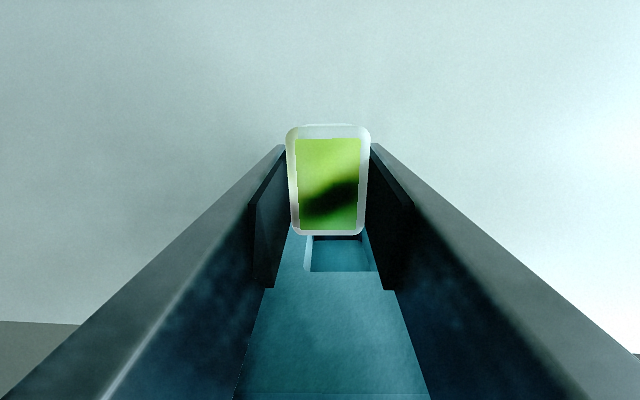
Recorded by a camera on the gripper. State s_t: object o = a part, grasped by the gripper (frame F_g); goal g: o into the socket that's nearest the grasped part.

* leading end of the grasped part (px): (327, 208)
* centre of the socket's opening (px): (340, 230)
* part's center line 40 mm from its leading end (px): (327, 132)
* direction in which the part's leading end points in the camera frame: [0.02, 0.93, 0.37]
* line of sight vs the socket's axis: 61 degrees
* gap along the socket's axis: 10.3 mm
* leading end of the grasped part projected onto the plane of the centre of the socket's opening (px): (327, 225)
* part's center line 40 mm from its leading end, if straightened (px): (326, 132)
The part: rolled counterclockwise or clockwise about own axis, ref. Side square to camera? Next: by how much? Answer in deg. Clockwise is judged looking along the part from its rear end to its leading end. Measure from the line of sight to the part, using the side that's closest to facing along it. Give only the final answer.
0 degrees
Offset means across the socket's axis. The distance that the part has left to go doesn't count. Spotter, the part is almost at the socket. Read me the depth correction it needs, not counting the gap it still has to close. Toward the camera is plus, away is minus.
+5.8 mm
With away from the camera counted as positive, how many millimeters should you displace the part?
-5.8 mm
